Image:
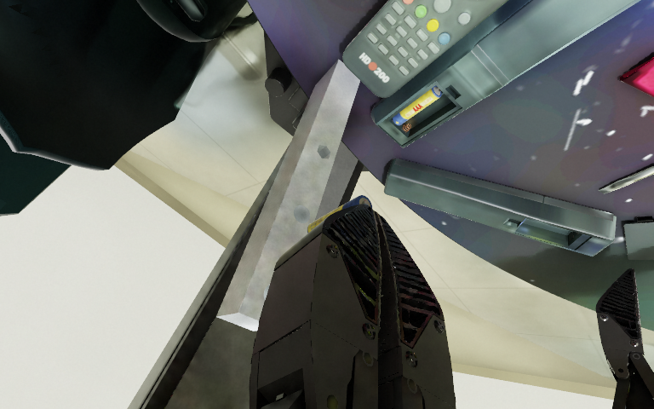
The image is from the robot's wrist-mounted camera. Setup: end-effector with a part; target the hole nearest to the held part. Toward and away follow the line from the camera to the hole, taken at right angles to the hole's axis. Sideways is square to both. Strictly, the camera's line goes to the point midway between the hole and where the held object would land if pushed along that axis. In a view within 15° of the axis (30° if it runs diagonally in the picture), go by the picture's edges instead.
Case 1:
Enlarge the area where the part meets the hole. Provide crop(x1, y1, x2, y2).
crop(240, 180, 360, 300)
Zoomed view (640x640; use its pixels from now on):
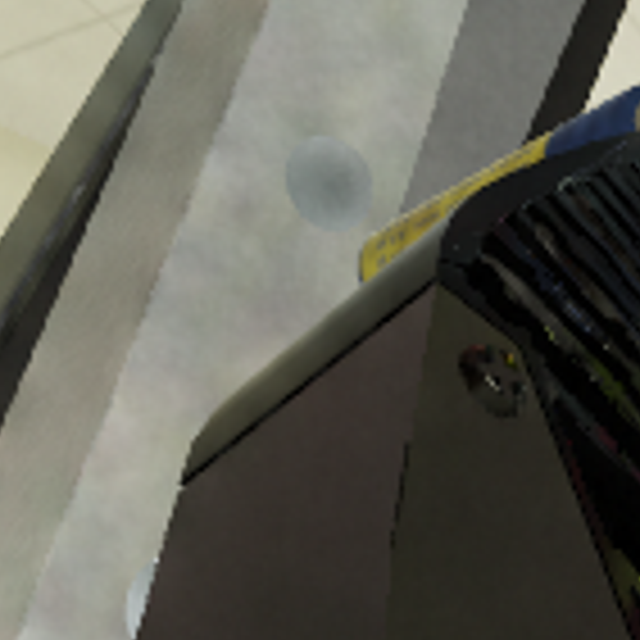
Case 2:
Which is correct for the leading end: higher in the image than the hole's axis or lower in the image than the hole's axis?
lower
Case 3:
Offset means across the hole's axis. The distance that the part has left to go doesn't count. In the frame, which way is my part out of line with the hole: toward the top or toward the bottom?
bottom
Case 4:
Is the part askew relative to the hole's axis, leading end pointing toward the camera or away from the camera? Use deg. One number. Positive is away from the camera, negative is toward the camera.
-5
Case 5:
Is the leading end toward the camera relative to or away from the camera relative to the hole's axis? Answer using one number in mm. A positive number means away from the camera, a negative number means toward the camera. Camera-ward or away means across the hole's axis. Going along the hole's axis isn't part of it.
-7
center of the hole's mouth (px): [330, 183]
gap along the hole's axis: 12 mm
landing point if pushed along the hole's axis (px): [338, 303]
